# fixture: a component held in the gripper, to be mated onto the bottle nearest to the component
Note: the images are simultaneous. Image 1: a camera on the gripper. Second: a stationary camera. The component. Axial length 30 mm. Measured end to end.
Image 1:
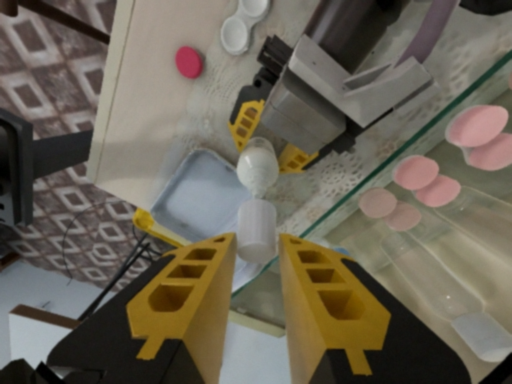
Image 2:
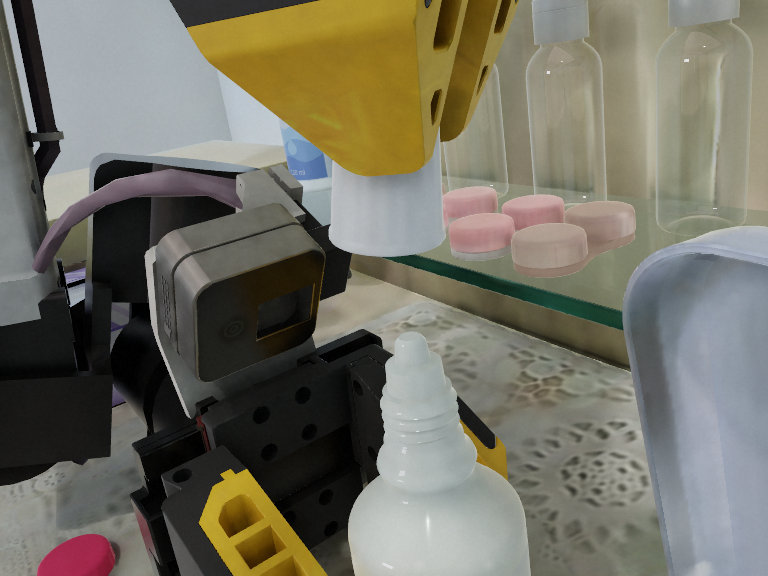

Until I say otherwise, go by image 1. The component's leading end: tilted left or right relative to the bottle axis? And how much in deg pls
0 deg

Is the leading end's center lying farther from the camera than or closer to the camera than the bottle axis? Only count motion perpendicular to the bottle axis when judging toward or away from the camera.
Closer

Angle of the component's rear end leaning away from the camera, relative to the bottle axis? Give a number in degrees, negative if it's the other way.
9

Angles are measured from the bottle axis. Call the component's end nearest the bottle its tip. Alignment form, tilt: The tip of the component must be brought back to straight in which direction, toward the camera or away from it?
The tip must be brought back 9° away from the camera.
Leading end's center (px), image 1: (257, 212)
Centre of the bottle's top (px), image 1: (257, 196)
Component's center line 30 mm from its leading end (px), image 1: (256, 254)
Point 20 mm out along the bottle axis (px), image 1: (256, 211)
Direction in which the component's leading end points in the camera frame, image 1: [0.02, -0.62, 0.78]
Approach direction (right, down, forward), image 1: [0.03, -0.49, 0.87]
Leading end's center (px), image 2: (387, 236)
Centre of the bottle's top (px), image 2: (409, 336)
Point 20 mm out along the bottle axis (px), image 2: (396, 251)
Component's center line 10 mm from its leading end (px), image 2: (386, 190)
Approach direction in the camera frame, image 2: [0.15, 0.93, 0.34]
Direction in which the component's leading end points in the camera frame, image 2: [0.01, 0.92, 0.40]
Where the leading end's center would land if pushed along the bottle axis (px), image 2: (402, 335)
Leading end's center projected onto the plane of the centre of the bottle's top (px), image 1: (257, 194)

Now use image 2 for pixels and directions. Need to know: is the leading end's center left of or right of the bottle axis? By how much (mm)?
Left, 1 mm

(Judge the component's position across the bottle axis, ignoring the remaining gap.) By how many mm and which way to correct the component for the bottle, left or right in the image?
1 mm right

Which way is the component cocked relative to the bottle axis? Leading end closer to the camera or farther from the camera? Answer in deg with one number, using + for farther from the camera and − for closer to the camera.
3

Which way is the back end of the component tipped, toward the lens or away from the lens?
Toward the lens
